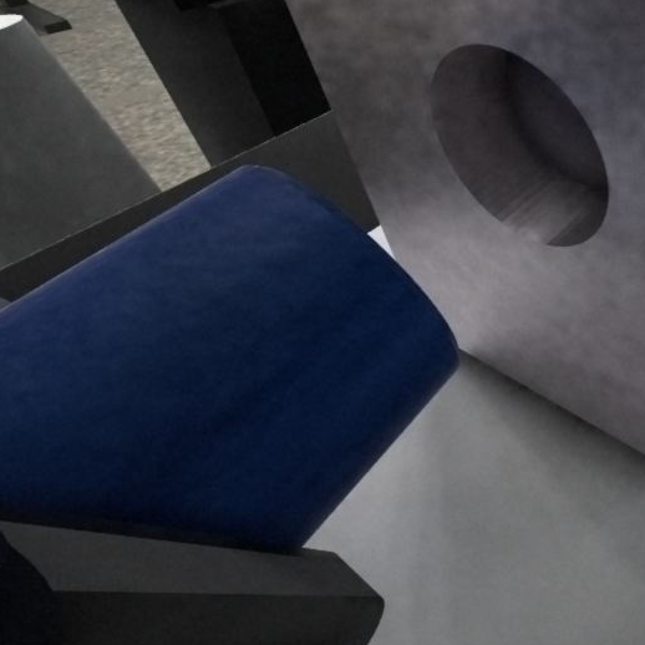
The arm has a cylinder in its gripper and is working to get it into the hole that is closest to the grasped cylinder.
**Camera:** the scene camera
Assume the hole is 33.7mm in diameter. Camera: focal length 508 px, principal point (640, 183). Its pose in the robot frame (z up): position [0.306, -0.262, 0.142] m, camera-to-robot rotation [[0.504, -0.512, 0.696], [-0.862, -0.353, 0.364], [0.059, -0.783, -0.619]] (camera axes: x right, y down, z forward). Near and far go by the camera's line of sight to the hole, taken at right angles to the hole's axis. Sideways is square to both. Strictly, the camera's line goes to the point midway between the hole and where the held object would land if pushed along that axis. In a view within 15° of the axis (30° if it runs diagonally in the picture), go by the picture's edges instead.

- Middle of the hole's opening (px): (513, 155)
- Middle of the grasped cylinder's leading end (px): (358, 272)
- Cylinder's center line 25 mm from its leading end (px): (118, 474)
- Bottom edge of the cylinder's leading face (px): (455, 365)
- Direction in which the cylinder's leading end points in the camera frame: [0.51, -0.61, 0.61]
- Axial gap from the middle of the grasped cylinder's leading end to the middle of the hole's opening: 25.7 mm
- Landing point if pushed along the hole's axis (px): (507, 166)
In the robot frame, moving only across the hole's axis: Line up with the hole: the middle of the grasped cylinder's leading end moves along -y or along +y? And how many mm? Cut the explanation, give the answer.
-y, 1.6 mm
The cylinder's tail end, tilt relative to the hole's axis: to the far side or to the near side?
Far side
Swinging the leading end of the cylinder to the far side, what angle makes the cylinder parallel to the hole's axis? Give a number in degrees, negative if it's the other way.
5
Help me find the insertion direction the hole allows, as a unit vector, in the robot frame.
[1.00, 0.00, 0.00]
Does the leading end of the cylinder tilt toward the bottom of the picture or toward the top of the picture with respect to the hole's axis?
Up
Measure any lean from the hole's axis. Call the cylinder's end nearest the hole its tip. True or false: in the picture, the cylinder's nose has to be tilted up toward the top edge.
False
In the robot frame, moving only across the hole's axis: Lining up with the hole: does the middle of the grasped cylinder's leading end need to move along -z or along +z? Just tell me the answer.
+z
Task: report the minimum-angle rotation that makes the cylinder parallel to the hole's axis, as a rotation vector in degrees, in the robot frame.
[0, 7, 0]
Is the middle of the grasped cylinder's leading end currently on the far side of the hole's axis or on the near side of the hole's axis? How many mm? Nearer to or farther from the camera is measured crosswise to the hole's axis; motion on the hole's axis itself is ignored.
Far side, 3.0 mm
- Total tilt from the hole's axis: 7°
